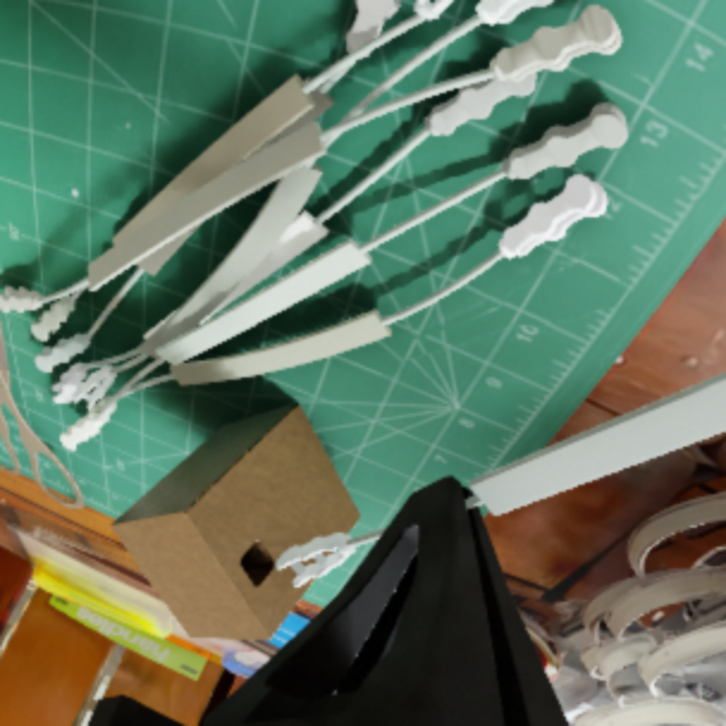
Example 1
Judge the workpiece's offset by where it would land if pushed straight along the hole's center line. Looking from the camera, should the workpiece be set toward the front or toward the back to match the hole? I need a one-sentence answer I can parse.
It should be set toward the back.
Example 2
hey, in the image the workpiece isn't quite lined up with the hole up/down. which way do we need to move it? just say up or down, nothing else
up
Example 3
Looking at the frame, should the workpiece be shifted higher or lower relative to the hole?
Higher
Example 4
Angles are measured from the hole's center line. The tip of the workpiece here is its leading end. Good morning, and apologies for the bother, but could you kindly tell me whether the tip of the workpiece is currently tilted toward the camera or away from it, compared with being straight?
Away
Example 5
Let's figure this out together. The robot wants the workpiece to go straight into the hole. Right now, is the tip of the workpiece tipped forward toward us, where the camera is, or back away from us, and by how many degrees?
Back away from us, 15 degrees.
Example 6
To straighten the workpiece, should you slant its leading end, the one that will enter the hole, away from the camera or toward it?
toward
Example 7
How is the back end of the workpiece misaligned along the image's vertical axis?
Tilted up
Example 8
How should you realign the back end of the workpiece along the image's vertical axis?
Tilt it down
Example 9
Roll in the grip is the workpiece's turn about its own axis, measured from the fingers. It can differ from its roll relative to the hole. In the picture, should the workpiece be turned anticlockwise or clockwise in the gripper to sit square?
anticlockwise
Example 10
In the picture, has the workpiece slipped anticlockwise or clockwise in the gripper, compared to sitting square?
clockwise
